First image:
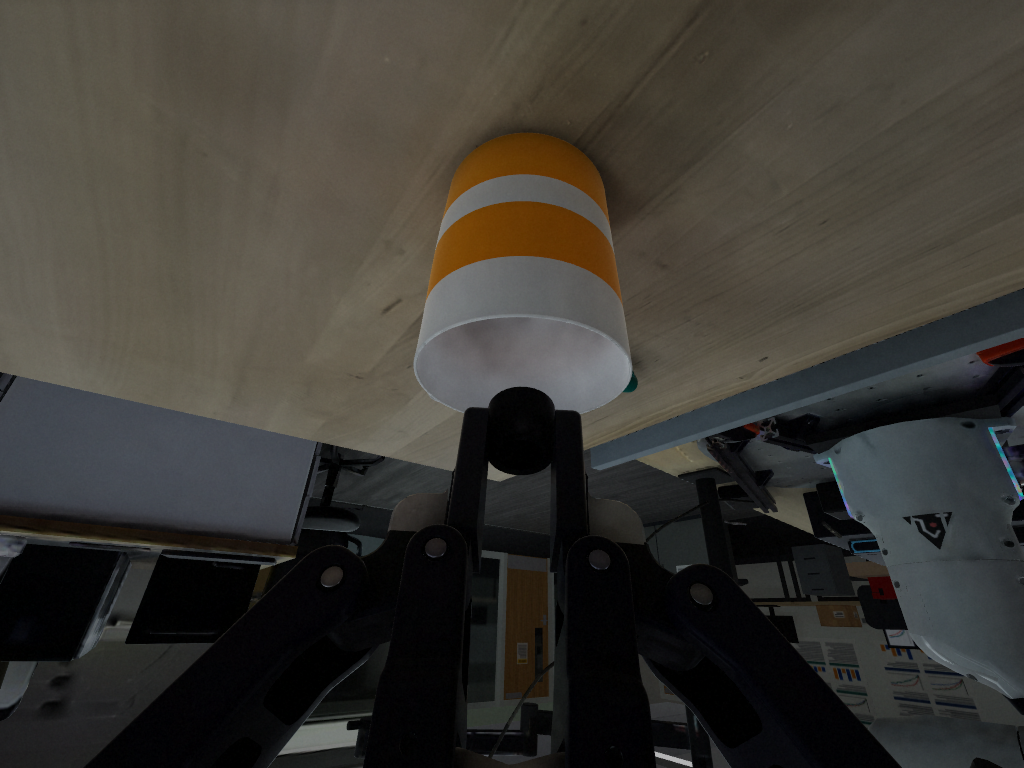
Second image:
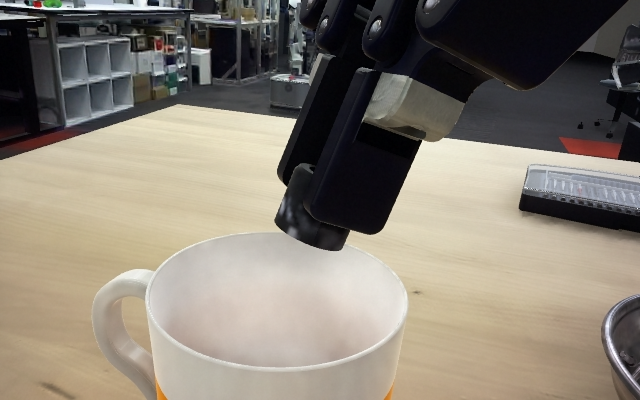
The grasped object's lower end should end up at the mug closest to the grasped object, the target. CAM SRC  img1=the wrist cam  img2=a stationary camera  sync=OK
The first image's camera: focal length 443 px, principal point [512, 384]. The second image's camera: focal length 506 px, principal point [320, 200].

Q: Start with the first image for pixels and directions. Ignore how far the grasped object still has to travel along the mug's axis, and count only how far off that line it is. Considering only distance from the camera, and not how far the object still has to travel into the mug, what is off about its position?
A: It is too close to the camera
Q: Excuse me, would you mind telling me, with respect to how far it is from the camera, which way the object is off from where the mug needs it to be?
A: Too near the camera
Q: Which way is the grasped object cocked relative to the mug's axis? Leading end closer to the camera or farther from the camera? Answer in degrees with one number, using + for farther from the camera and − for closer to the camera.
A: 20
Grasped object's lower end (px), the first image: [521, 411]
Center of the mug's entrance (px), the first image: [521, 378]
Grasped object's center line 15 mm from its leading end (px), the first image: [520, 449]
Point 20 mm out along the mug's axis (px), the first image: [520, 434]
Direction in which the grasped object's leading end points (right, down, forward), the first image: [0.04, -0.67, 0.74]
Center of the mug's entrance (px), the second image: [280, 285]
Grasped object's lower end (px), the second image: [308, 233]
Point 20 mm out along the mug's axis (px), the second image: [283, 220]
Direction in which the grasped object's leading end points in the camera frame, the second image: [-0.38, 0.90, 0.21]
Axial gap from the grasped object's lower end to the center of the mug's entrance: 15.3 mm
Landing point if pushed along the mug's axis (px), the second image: [305, 281]
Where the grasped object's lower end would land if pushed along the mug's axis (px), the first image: [522, 367]
